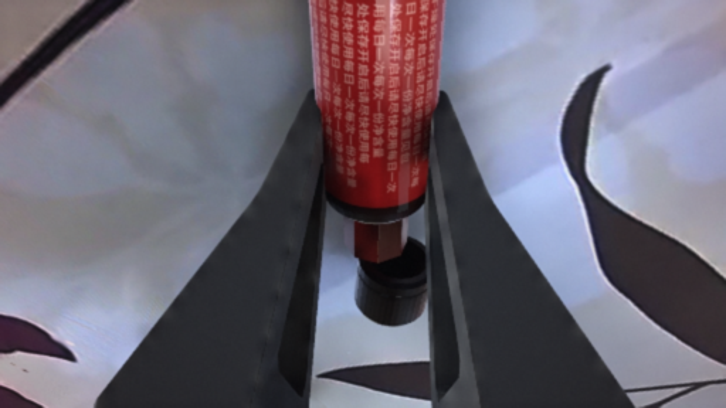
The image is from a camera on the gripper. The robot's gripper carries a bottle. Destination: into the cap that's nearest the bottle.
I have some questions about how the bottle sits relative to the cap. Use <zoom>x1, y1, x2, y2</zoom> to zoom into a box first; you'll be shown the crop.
<zoom>230, 30, 500, 300</zoom>
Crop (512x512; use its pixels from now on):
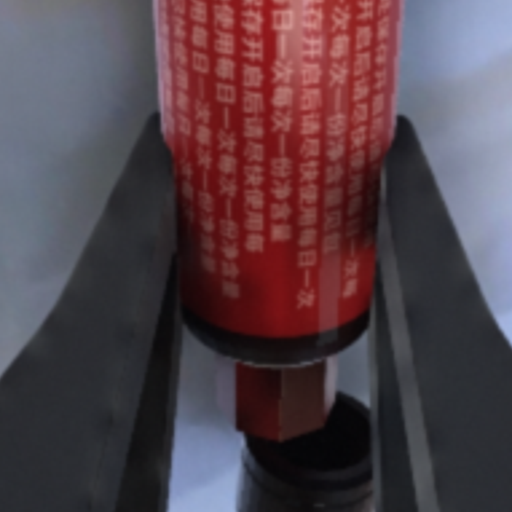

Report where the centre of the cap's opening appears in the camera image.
(318,431)

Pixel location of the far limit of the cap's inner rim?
(324,394)

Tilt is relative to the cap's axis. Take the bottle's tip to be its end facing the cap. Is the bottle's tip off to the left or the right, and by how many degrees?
The right, 7°

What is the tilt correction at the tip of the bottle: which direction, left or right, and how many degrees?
Left, 7°

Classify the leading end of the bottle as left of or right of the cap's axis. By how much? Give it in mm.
6.2 mm left

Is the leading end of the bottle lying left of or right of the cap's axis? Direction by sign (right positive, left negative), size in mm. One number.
-6.2

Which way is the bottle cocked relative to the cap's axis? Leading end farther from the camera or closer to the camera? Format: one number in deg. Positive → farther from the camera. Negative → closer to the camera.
0

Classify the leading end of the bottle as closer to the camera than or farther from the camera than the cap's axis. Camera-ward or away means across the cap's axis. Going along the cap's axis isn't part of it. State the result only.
Closer

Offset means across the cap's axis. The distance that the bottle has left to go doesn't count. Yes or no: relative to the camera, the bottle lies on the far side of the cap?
No
